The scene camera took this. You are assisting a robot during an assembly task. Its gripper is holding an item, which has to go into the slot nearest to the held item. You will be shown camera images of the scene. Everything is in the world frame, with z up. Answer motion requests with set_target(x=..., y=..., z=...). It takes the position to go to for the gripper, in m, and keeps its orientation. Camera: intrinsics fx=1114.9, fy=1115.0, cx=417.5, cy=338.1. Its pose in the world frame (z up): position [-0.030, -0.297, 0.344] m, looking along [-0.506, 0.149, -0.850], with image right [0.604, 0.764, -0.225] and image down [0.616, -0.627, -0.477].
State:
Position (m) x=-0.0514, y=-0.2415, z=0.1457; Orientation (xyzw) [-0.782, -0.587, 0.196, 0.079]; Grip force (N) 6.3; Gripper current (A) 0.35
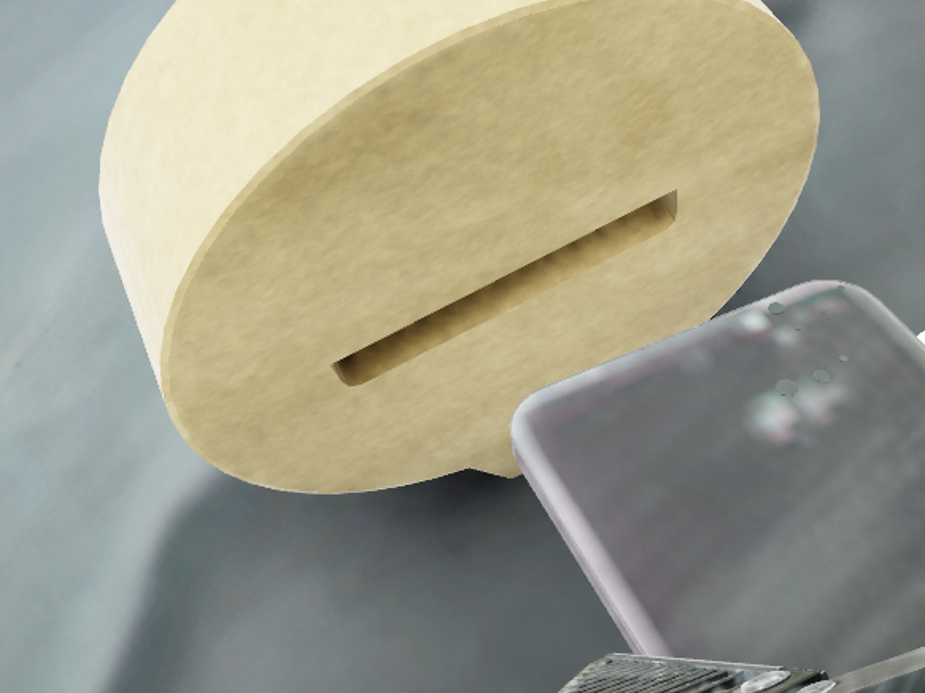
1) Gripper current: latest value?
0.35 A
